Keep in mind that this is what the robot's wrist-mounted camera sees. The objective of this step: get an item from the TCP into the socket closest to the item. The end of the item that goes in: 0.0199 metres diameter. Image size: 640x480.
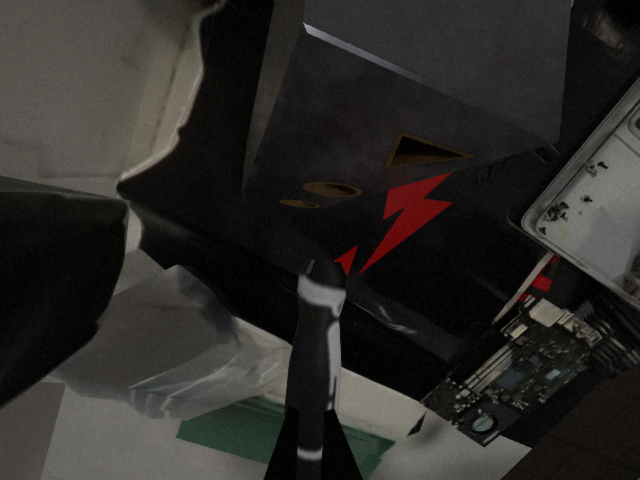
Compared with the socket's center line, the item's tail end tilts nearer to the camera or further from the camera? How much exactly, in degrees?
Nearer, 6°
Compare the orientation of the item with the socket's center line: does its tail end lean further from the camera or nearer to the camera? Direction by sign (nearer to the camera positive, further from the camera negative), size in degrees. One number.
6
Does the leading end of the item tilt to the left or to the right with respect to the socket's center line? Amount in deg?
Left, 1°
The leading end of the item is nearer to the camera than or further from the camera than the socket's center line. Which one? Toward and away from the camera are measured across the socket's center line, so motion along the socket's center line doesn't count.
Nearer
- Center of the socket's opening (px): [332, 190]
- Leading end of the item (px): [324, 260]
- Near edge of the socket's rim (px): [332, 184]
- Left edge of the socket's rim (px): [307, 187]
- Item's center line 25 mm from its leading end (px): [318, 322]
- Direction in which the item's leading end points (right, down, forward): [0.09, -0.99, 0.12]
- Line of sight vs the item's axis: 88°
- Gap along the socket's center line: 32 mm
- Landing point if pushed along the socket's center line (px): [332, 185]
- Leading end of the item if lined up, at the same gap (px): [324, 259]
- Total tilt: 6°
